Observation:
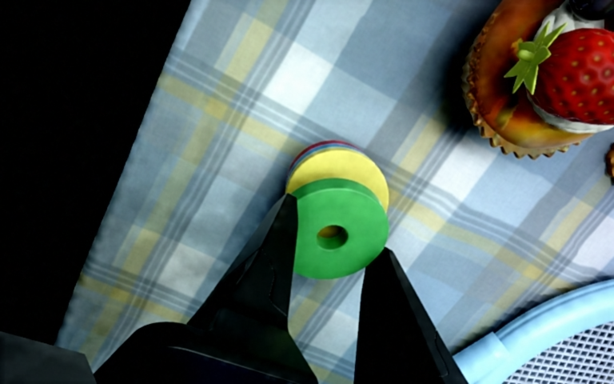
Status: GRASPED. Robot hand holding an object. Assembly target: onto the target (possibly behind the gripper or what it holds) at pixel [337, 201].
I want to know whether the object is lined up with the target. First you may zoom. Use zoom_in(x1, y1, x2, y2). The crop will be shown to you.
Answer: zoom_in(230, 90, 490, 350)
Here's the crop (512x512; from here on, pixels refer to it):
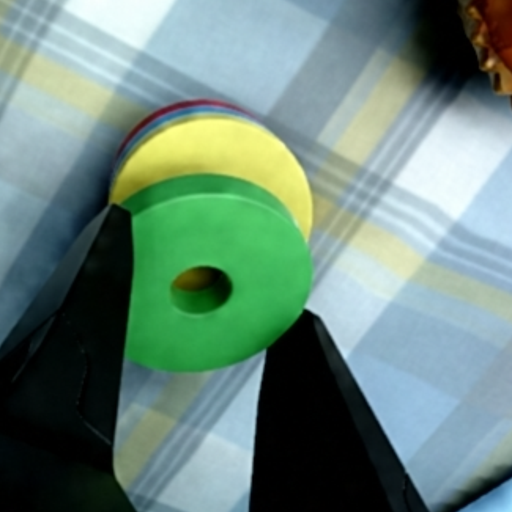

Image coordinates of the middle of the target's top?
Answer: (210, 220)

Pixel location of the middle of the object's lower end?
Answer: (194, 266)

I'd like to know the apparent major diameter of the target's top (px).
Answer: 207 px

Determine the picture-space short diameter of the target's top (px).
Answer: 192 px

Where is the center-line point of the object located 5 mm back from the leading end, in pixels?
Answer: (198, 282)

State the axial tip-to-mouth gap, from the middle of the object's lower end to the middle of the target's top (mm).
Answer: 12 mm

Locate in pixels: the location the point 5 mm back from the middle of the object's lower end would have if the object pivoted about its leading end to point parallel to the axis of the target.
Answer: (196, 276)

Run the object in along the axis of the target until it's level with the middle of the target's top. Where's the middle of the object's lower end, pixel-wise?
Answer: (189, 245)

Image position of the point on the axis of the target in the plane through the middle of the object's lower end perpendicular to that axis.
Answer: (217, 239)

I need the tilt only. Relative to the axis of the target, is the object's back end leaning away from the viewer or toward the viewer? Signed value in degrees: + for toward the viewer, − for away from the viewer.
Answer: -15.1

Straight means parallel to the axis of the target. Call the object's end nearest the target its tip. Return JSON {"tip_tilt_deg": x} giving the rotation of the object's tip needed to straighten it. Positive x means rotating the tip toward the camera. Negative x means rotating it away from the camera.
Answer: {"tip_tilt_deg": -15.1}

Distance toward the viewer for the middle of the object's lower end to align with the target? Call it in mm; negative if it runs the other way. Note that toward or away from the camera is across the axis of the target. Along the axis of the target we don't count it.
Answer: 4

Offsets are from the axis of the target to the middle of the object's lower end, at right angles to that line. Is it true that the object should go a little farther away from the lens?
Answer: No
